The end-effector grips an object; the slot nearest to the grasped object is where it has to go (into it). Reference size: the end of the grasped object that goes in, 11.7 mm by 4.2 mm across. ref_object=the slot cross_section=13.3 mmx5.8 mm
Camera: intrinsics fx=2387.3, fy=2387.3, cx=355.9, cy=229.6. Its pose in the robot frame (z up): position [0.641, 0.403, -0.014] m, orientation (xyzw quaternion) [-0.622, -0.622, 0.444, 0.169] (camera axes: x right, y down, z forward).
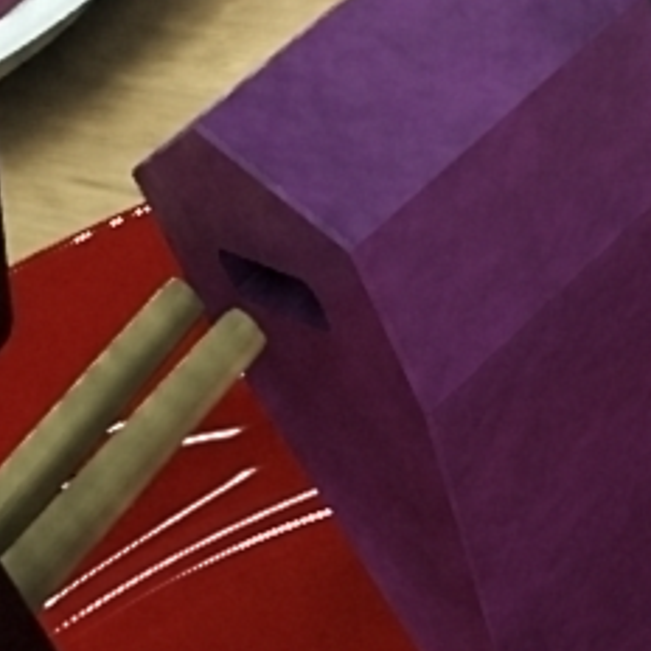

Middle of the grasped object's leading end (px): [219, 309]
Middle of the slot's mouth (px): [273, 290]
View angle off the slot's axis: 68°
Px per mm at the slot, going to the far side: 4.5
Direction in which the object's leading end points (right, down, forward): [0.62, -0.72, 0.30]
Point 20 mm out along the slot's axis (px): [96, 443]
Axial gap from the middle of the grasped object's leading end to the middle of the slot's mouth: 4 mm
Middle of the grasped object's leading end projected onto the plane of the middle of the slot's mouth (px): [254, 278]
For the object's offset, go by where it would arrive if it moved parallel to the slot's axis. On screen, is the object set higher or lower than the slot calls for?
higher
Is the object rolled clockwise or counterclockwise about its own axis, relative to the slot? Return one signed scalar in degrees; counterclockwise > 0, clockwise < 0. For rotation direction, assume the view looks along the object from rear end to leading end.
-6
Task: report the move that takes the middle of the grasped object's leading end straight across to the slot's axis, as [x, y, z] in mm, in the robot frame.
[1.3, 1.7, -0.5]
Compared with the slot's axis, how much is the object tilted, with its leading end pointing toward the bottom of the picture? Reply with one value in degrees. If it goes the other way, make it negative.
-8
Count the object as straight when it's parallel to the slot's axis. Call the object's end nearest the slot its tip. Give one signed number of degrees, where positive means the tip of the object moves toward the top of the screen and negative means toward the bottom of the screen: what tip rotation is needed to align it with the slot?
-8
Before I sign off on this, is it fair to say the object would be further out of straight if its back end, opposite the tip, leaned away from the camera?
Yes
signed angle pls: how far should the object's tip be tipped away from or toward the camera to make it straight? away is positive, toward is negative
+6°
